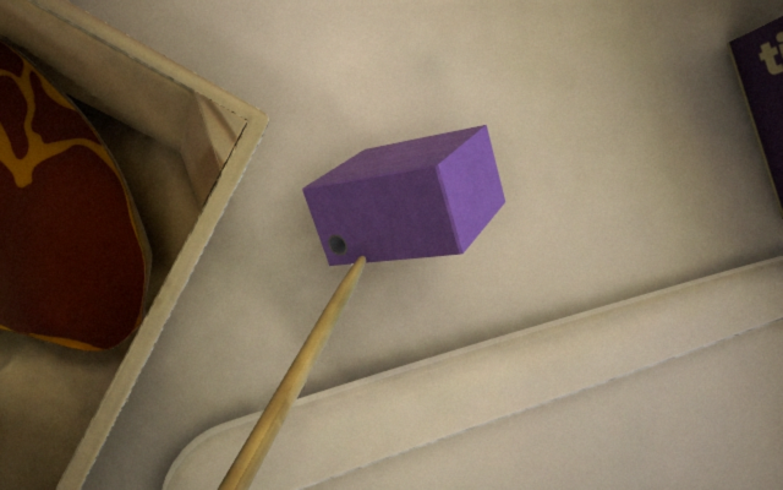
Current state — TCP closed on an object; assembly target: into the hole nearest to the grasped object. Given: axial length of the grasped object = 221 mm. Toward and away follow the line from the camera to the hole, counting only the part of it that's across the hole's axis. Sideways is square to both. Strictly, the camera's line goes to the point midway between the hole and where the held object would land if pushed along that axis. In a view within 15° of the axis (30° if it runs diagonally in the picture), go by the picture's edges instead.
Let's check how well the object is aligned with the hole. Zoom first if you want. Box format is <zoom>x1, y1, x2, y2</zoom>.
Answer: <zoom>300, 180, 450, 330</zoom>
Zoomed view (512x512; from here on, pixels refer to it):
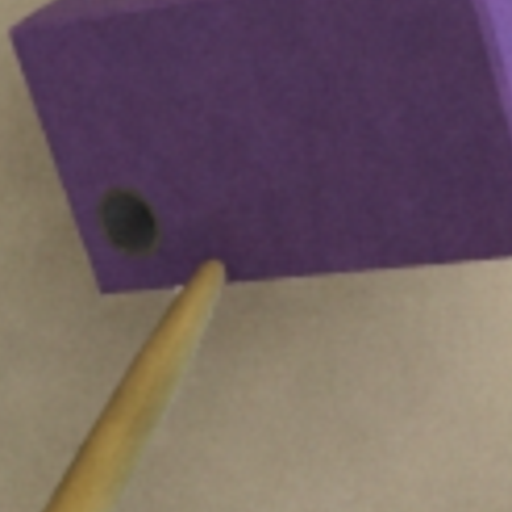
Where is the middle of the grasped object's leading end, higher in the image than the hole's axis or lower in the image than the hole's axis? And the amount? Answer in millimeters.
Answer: 7.6 mm lower
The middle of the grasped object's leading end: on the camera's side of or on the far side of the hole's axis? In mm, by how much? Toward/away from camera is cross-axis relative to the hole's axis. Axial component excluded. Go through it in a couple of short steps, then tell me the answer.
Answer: Leading end at (215, 268), hole at (129, 222)
Gap along the axis ≈ 1.9 mm
Pushed straight in, it lands at (226, 258)
Its miss has a component of 50.3 px towards the camera
Scale that way ≈ 8.98 px/mm
Offset = 50.3 / 8.98 = 5.6 mm
Final answer: 5.6 mm to the camera's side
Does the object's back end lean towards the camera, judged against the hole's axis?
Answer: yes
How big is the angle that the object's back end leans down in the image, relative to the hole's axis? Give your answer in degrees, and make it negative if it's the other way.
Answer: 11
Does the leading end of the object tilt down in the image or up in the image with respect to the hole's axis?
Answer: up
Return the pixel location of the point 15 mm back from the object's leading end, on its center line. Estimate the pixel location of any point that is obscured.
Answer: (155, 375)
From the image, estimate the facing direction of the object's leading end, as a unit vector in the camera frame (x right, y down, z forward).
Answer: [0.27, -0.53, 0.80]
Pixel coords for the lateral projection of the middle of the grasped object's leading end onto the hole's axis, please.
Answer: (117, 232)
